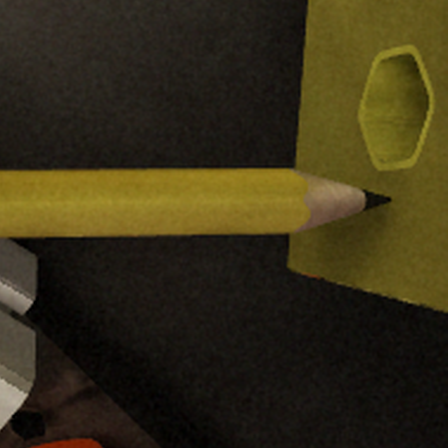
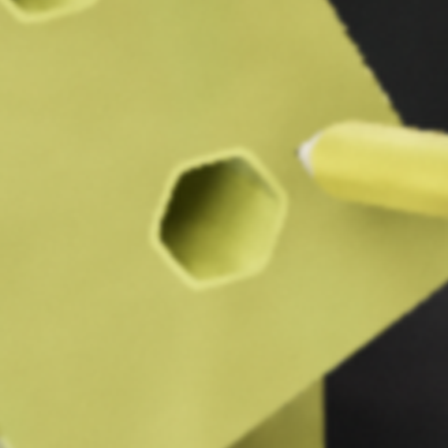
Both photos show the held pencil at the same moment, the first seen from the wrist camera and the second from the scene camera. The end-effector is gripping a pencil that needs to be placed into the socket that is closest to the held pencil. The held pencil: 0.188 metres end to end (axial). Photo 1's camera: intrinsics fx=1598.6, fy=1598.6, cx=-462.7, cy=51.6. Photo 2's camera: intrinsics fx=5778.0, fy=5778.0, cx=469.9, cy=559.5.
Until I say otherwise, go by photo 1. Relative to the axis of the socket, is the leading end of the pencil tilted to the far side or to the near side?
Far side

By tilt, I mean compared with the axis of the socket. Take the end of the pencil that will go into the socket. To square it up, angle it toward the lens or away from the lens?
Toward the lens

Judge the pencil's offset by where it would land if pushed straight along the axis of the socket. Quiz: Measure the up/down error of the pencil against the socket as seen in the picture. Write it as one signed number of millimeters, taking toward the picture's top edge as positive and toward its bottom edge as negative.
-10 mm

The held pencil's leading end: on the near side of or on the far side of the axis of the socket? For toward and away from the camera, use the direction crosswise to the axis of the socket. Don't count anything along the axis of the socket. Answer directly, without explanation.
Near side

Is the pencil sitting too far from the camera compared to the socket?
No

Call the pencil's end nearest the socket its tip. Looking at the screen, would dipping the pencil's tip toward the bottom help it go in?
Yes

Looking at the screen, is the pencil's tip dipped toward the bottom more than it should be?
No

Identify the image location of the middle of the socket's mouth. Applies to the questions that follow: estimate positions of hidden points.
(395, 108)

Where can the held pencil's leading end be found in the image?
(389, 199)

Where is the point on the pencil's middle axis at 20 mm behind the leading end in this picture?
(220, 201)

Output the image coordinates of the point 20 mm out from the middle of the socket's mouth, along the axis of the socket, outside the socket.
(209, 93)

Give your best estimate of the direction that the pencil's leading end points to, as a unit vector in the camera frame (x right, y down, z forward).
[0.98, 0.01, 0.21]

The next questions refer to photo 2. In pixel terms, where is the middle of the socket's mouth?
(219, 218)

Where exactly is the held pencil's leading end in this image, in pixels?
(297, 152)

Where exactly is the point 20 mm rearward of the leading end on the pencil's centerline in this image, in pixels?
(376, 164)

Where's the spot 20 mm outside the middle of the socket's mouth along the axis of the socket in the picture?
(303, 273)

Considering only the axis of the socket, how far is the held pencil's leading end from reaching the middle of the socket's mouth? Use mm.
0 mm

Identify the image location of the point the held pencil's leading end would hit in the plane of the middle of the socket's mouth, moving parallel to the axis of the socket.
(296, 151)

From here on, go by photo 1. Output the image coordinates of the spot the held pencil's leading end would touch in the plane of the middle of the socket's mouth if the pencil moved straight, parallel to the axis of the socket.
(392, 200)

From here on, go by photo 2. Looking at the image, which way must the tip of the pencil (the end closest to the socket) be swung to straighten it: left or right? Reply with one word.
left

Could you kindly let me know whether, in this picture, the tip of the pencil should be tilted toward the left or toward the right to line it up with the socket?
The tip should be tilted toward the left.
